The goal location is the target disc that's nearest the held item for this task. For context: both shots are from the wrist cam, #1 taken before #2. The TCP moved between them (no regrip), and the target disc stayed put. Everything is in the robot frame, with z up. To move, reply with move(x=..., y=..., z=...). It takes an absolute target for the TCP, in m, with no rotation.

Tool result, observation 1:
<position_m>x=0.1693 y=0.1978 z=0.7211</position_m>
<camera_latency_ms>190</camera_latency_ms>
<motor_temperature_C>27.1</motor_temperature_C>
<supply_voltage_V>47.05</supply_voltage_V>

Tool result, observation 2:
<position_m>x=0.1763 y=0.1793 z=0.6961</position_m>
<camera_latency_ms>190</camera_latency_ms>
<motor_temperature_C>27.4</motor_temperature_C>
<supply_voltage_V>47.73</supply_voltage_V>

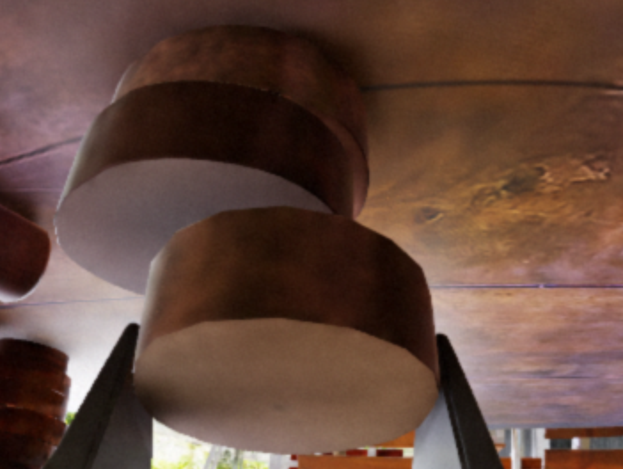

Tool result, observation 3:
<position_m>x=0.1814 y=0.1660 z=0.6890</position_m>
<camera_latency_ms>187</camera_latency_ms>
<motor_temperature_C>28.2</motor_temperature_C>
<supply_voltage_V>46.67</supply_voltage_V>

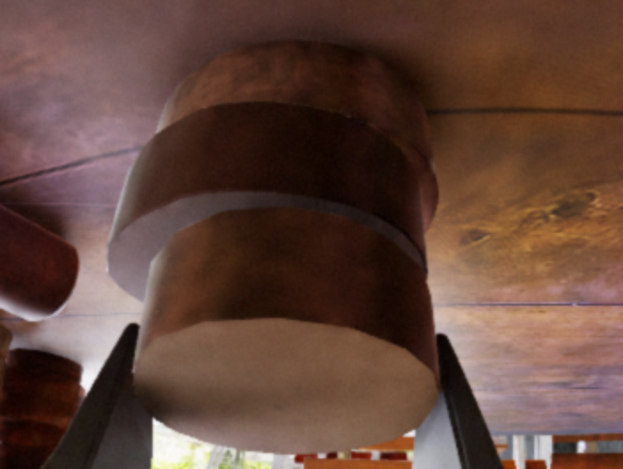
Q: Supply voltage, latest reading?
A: 46.67 V
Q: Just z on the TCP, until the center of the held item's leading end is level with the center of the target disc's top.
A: move(x=0.1814, y=0.1660, z=0.6819)
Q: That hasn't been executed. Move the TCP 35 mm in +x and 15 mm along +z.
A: move(x=0.2164, y=0.1660, z=0.7040)
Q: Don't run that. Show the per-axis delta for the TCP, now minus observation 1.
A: x=0.0121 y=-0.0318 z=-0.0321
